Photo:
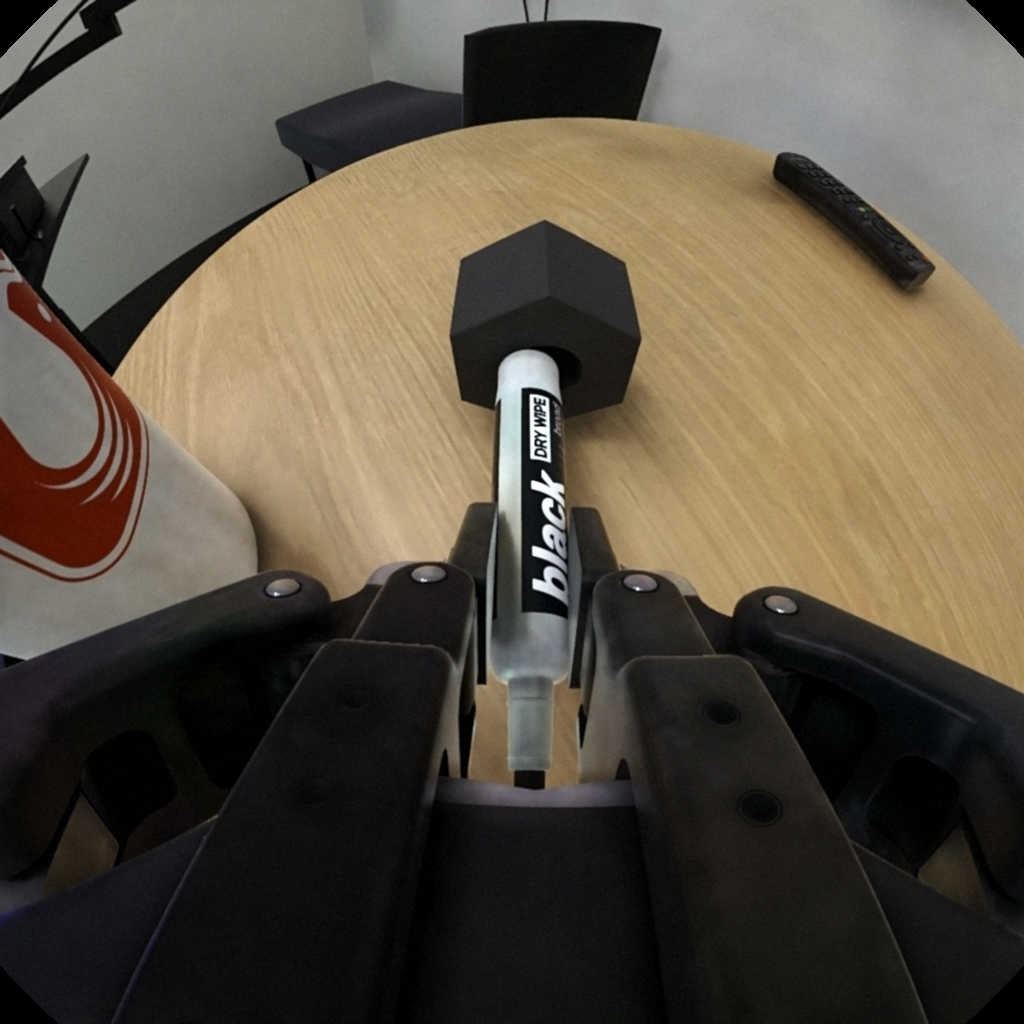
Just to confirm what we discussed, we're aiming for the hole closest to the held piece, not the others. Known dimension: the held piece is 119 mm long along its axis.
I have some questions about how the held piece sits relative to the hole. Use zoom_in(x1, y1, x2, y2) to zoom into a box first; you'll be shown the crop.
zoom_in(360, 300, 670, 610)
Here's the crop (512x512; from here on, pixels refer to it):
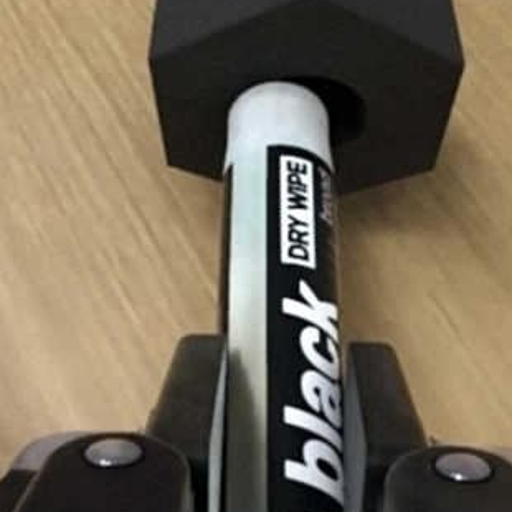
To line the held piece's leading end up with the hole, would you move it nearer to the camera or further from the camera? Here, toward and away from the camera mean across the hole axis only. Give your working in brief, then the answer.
Leading end at (278, 119), hole at (304, 118)
Gap along the axis ≈ 2.0 mm
Pushed straight in, it lands at (278, 111)
Its miss has a component of 6.3 px nearer to the camera
Scale that way ≈ 3.34 px/mm
Offset = 6.3 / 3.34 = 1.9 mm
Final answer: Further
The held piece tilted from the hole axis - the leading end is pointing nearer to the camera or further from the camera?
Further
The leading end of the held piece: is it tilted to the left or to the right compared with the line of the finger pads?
Left
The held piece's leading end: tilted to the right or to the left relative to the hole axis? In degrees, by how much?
Left, 1°
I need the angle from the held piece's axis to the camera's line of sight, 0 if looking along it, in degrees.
39°
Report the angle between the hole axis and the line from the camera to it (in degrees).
50°
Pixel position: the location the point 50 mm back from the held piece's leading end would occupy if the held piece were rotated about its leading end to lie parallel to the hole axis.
(277, 368)
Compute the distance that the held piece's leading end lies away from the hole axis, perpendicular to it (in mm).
5.4 mm
